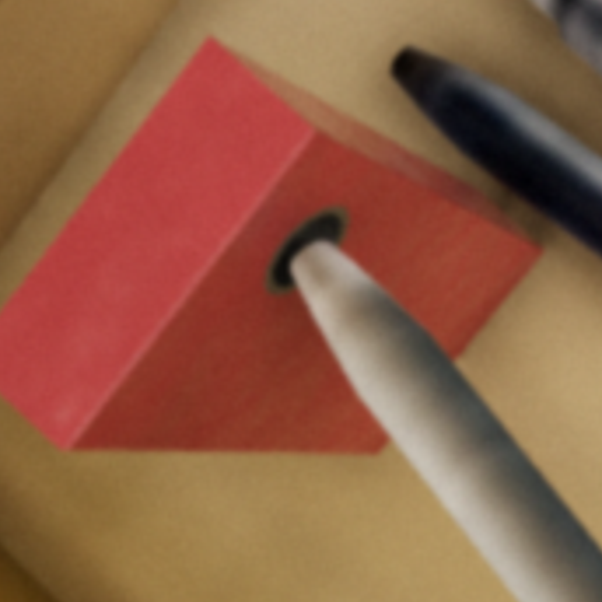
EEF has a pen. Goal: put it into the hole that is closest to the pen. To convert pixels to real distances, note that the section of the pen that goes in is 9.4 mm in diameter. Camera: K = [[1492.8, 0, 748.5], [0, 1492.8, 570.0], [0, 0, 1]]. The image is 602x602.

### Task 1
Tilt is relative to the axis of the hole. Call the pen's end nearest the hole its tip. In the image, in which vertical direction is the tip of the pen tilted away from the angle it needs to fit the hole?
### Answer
Up

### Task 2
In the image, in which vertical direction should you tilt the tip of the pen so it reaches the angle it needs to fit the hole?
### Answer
Down

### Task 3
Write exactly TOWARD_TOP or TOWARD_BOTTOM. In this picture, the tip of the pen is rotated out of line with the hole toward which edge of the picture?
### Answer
TOWARD_TOP

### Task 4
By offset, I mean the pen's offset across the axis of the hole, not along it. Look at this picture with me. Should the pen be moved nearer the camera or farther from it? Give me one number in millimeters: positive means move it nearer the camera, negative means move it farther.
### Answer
-4 mm

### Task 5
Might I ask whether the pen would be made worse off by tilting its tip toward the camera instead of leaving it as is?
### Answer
No
